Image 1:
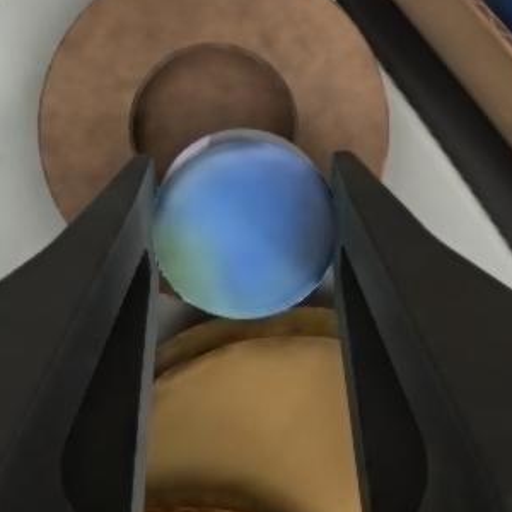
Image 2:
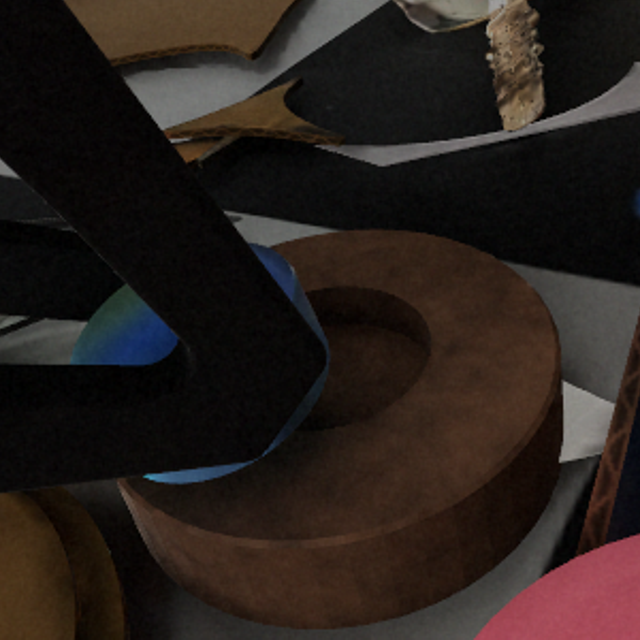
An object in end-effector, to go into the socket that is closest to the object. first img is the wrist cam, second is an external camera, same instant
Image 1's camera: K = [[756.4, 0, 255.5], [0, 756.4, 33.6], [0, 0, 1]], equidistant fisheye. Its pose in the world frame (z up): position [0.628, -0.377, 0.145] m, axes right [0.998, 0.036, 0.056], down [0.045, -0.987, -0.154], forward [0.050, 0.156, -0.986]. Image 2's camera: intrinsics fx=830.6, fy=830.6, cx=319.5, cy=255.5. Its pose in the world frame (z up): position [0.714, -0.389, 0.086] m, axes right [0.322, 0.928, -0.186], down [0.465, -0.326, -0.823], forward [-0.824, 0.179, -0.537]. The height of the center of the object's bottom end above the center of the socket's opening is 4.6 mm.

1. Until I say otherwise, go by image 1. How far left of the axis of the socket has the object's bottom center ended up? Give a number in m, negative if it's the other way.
-0.0048
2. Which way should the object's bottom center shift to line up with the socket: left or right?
Left
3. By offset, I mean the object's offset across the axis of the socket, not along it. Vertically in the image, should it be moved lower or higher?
Higher
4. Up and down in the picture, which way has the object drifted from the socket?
Down
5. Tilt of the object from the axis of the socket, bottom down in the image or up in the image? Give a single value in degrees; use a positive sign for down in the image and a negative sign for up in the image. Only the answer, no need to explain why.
-9.5
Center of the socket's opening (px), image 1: (213, 126)
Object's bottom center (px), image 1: (242, 213)
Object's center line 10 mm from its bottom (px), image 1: (244, 229)
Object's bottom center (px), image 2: (221, 387)
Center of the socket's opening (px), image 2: (322, 351)
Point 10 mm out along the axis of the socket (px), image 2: (308, 292)
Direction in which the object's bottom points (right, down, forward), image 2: [0.34, 0.76, 0.56]
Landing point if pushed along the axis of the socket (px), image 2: (230, 414)
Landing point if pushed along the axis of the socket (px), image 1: (241, 211)
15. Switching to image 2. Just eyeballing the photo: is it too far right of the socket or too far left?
It's too far left.
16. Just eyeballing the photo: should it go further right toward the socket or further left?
It should go further right.
